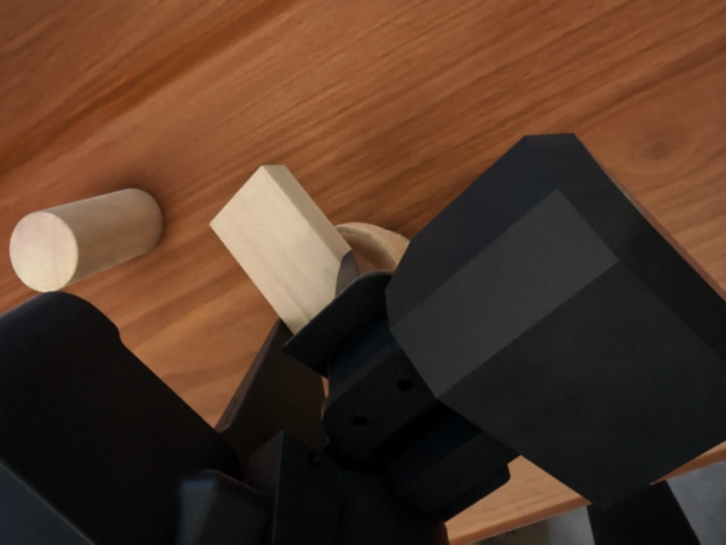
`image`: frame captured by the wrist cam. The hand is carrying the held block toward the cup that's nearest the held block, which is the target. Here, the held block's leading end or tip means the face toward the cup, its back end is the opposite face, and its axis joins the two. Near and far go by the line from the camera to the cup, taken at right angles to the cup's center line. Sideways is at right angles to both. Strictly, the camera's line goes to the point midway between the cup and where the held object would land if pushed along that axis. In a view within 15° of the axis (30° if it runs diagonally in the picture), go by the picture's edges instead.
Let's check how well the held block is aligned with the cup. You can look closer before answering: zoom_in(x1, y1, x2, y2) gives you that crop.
zoom_in(150, 20, 550, 420)
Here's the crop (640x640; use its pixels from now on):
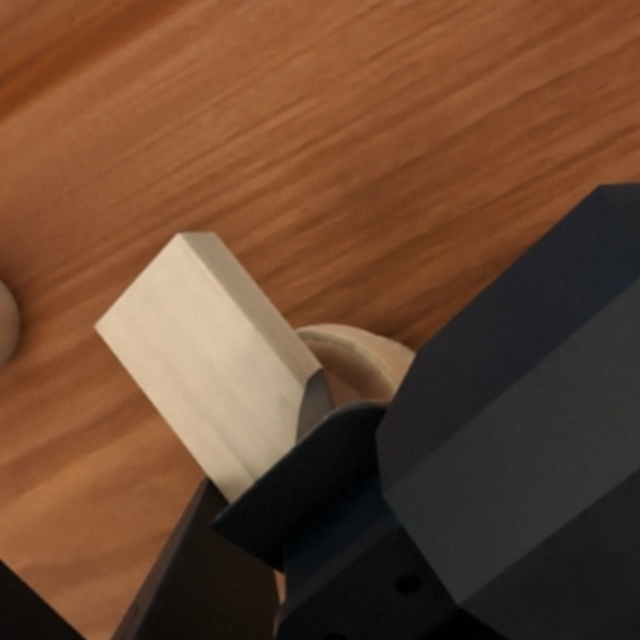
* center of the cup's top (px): (308, 437)
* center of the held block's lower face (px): (300, 438)
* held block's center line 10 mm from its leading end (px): (278, 447)
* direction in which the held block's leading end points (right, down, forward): [0.40, -0.15, 0.90]
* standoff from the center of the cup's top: 6.3 mm
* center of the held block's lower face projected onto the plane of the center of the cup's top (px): (308, 434)
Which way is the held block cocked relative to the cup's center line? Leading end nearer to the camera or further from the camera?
nearer
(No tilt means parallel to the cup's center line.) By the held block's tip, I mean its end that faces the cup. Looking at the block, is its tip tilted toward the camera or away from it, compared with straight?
toward
